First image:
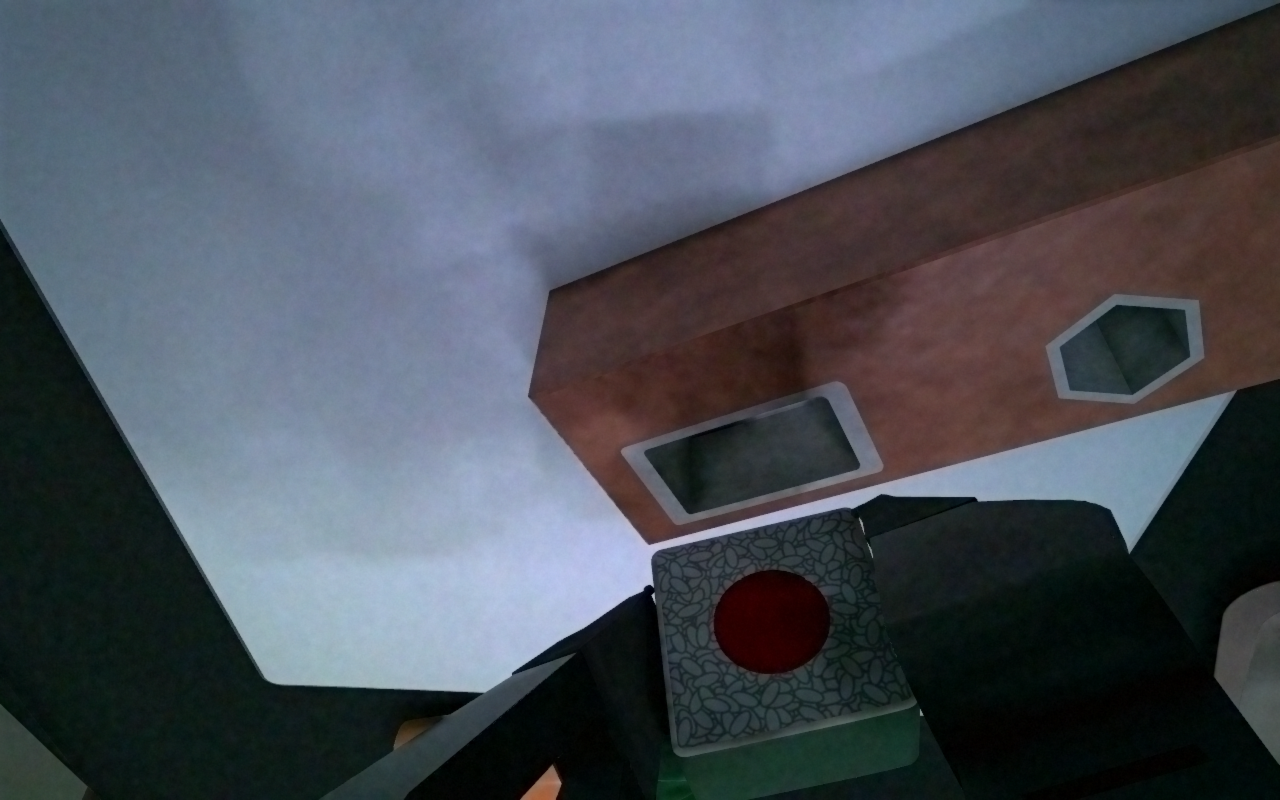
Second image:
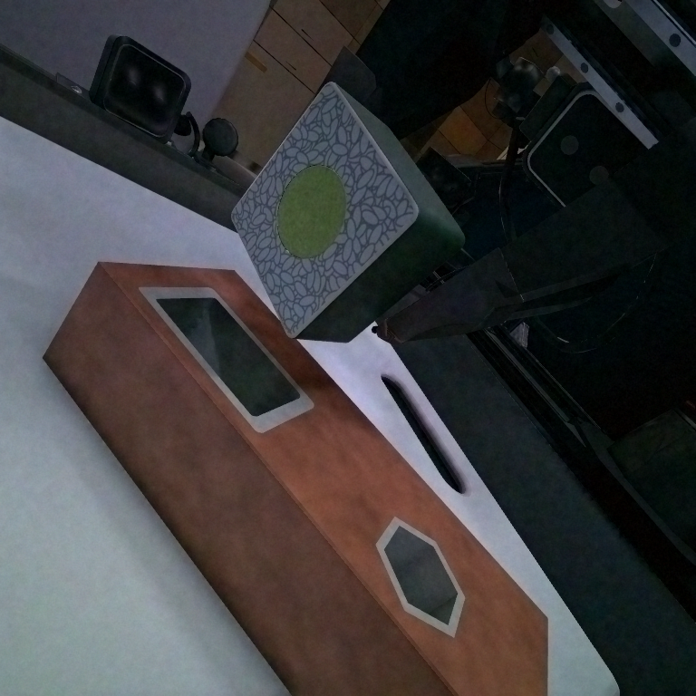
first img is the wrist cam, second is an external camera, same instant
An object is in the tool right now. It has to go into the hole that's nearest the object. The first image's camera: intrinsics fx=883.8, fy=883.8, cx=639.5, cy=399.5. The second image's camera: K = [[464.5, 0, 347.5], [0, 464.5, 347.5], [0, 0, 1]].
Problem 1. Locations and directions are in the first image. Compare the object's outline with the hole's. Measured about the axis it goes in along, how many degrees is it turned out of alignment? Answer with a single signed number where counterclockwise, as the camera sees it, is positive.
-14.4 degrees

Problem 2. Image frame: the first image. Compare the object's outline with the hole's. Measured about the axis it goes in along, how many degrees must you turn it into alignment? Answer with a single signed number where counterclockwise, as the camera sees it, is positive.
+14.4 degrees

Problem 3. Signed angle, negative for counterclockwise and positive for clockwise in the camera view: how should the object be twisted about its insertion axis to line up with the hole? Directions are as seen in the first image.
-14.4°

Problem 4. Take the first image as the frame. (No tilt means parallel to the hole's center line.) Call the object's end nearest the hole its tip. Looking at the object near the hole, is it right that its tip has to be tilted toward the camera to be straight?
No

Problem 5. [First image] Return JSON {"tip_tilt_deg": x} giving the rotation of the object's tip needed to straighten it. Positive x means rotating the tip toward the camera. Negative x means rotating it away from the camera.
{"tip_tilt_deg": -1.9}

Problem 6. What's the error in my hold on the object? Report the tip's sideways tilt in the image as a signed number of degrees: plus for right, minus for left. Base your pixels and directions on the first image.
-9.4°

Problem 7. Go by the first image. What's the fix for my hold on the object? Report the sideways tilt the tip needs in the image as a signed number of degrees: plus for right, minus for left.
9.4°

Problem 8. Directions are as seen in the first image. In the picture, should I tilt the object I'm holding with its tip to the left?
No

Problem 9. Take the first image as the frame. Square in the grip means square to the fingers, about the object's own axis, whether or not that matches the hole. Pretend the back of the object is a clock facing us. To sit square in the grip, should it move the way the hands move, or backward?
It should move backward, 15.9°.
